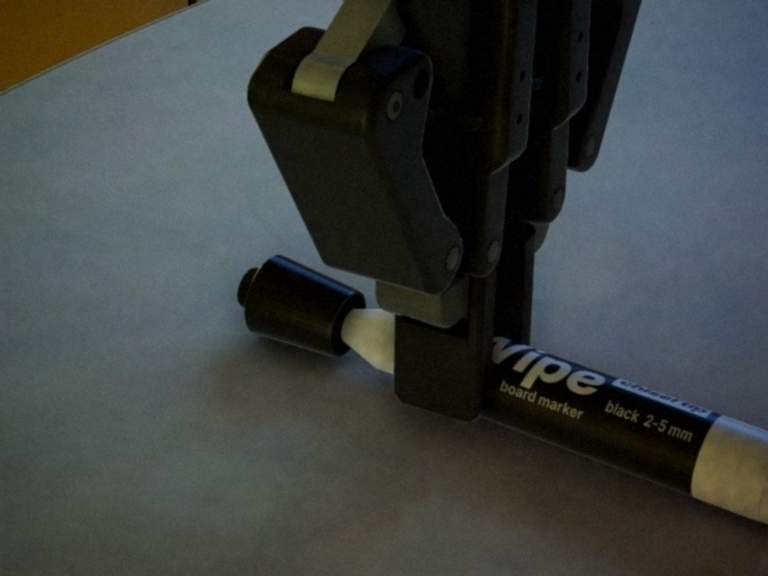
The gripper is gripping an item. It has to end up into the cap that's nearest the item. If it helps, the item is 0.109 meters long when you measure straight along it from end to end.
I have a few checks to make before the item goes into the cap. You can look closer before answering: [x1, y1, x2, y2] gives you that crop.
[300, 290, 400, 390]
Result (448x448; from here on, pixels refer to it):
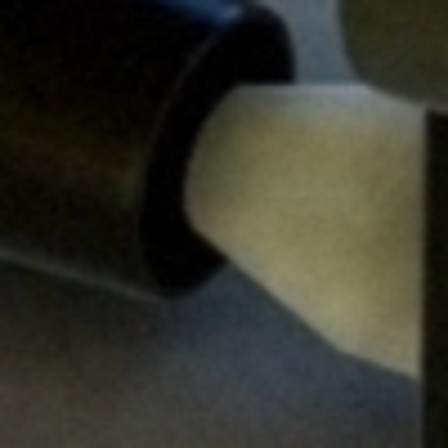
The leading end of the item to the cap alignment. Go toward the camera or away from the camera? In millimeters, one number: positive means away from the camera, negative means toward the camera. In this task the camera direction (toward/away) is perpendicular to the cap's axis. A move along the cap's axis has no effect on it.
-1
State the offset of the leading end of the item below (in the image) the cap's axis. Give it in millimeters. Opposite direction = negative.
0
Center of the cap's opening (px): [215, 153]
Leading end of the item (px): [225, 158]
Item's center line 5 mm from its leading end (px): [307, 188]
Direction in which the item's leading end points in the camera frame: [-0.86, -0.31, 0.41]
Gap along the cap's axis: 0 mm
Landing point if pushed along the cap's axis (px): [220, 156]
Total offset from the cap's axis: 1 mm
